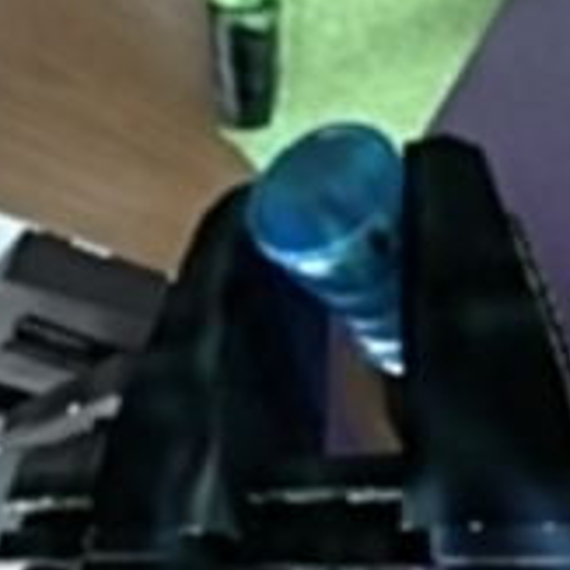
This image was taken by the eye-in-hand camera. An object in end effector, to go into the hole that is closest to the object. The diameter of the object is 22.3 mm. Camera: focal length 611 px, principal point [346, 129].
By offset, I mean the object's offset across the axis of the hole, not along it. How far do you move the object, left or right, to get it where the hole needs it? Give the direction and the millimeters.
1.8 mm left
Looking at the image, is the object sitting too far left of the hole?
No
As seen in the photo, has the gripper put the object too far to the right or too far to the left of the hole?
It has put it too far to the right.
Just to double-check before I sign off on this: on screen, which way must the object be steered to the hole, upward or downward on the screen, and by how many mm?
Downward, 6.1 mm
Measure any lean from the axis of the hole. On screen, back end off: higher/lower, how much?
Higher, 4.0°
